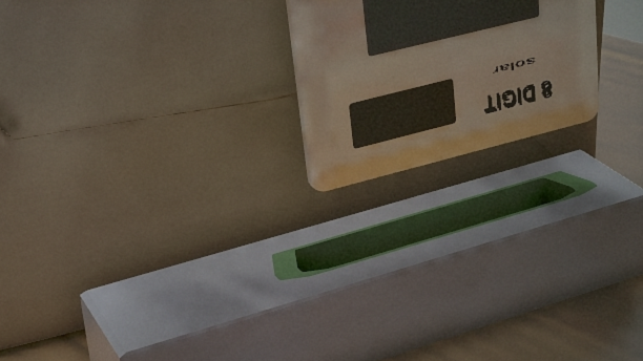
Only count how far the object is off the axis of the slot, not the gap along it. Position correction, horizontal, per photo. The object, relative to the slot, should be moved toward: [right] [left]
Left
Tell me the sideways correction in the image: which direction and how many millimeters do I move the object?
Left, 3.5 mm
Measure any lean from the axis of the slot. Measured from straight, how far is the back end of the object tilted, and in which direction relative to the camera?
7.8°, away from the camera
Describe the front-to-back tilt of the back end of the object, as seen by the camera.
Leaning away from the camera
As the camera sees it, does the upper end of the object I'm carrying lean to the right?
No
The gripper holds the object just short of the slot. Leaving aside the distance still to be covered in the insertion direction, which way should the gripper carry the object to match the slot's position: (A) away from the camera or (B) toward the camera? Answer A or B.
A
